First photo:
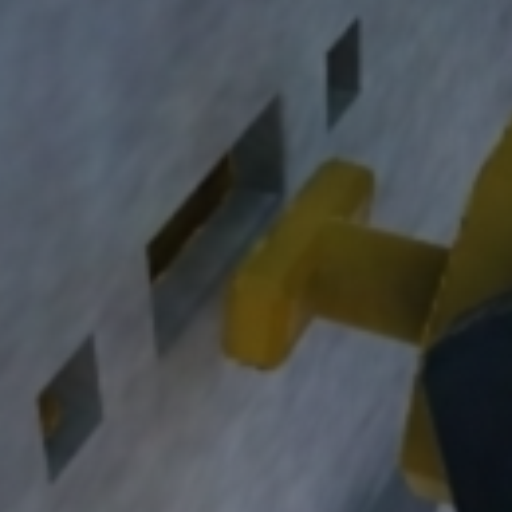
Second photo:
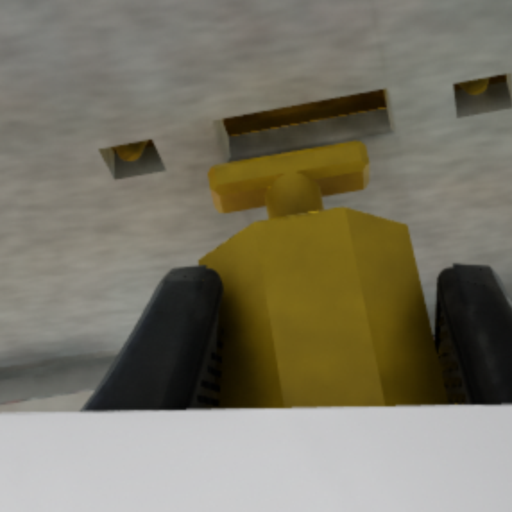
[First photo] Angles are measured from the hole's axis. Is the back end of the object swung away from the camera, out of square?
Yes

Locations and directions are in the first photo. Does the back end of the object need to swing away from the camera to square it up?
No

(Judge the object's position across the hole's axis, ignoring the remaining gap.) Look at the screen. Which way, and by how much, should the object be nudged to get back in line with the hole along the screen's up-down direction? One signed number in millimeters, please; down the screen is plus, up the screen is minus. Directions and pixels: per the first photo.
-1.5 mm

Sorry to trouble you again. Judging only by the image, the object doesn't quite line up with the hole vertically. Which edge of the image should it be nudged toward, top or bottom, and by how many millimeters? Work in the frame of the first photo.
Top, 1.5 mm

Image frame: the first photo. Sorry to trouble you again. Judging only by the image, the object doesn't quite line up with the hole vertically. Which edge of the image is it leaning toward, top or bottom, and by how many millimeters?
Bottom, 1.5 mm

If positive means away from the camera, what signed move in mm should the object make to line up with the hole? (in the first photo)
+2.3 mm

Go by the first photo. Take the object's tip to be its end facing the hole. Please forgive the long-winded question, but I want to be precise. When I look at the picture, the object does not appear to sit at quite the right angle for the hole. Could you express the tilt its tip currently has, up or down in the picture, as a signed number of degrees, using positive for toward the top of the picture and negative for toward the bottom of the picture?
+4°
